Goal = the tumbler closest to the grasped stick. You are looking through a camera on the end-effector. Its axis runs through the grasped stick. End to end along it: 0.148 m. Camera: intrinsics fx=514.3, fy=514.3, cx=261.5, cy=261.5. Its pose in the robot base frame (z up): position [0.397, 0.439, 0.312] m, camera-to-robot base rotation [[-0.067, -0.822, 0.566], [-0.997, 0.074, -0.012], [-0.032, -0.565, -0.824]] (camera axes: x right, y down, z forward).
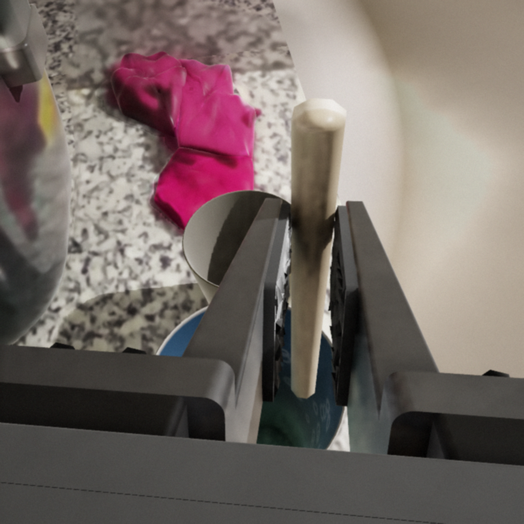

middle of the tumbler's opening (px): (245, 384)
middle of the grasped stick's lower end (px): (303, 386)
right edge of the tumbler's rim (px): (344, 381)
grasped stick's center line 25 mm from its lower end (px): (304, 364)
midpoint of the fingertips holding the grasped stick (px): (311, 249)
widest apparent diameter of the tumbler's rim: 198 px
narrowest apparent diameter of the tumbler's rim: 189 px
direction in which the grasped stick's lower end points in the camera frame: [0.05, 0.55, 0.83]
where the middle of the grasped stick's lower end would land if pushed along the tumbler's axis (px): (302, 390)
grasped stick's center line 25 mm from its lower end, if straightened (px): (305, 363)

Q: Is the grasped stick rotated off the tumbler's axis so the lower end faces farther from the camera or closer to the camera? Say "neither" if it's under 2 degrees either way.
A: neither

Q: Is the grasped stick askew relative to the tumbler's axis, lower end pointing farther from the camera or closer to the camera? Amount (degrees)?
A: 1 degree farther

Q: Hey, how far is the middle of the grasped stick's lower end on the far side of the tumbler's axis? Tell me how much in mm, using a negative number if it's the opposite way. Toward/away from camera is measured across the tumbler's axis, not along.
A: -3.7

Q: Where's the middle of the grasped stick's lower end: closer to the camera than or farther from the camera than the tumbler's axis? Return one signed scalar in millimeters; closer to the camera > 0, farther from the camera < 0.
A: 3.7

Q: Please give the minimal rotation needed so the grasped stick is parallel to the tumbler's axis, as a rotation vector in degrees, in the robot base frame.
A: [1, 1, 0]

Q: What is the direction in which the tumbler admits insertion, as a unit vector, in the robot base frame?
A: [0.00, 0.00, -1.00]

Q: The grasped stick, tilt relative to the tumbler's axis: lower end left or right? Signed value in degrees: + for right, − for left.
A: 1

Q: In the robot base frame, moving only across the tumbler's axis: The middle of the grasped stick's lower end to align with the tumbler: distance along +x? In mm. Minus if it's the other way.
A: 4.9
